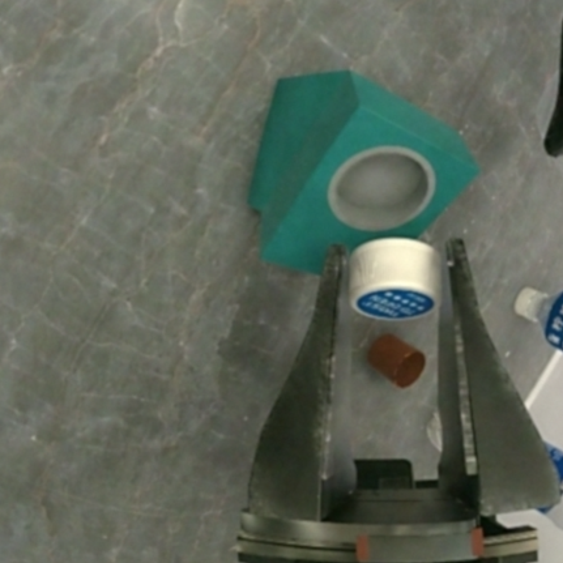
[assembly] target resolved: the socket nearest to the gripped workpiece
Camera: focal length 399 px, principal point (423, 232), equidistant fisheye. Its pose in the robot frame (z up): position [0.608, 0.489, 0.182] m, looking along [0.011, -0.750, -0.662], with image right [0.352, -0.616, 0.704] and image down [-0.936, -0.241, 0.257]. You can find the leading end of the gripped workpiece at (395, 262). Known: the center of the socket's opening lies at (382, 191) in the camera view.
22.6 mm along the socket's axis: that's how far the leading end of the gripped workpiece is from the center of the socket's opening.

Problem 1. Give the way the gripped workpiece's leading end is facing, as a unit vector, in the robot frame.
[0.78, -0.18, -0.59]

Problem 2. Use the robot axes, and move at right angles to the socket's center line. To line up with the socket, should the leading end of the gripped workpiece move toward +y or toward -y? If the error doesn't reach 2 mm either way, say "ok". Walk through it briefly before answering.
Move to the right ≈ 2.3 mm, along [0.59, -0.58, 0.55]
Move away from the viewer ≈ -11.7 mm, along [-0.56, -0.79, -0.24]
y: 2.3 × -0.58 + -11.7 × -0.79 = 7.9 mm
=> +y

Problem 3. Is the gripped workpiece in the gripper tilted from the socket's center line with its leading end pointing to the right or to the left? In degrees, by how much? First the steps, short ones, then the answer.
Leading end at (395, 262)
10 mm back along its center line: (395, 289)
If it were straight, that would be at (401, 285)
The difference has a component of 7.5 px to the left
At about 3.1 px/mm, that's 7.5 / 3.1 = 2.4 mm
Its tail end leans asin(2.4 / 10) = 14° that way, so its leading end points to the right
=> Right, 14°

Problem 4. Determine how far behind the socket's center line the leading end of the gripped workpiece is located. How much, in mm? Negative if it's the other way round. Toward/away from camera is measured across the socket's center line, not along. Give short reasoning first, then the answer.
Leading end at (395, 262), socket at (382, 191)
Gap along the axis ≈ 22.6 mm
Pushed straight in, it lands at (382, 216)
Its miss has a component of 23.5 px away from the viewer
Scale that way ≈ 2.0 px/mm
Offset = 23.5 / 2.0 = 11.8 mm
=> 11.8

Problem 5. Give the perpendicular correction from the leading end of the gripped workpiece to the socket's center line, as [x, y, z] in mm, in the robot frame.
[7.9, 7.9, 4.1]

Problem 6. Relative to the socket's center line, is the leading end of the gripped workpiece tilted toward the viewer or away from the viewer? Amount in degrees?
Toward, 9°

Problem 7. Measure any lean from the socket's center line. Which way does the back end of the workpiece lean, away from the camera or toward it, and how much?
Away from the camera, 9 degrees.
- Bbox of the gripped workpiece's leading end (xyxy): [349, 238, 441, 281]
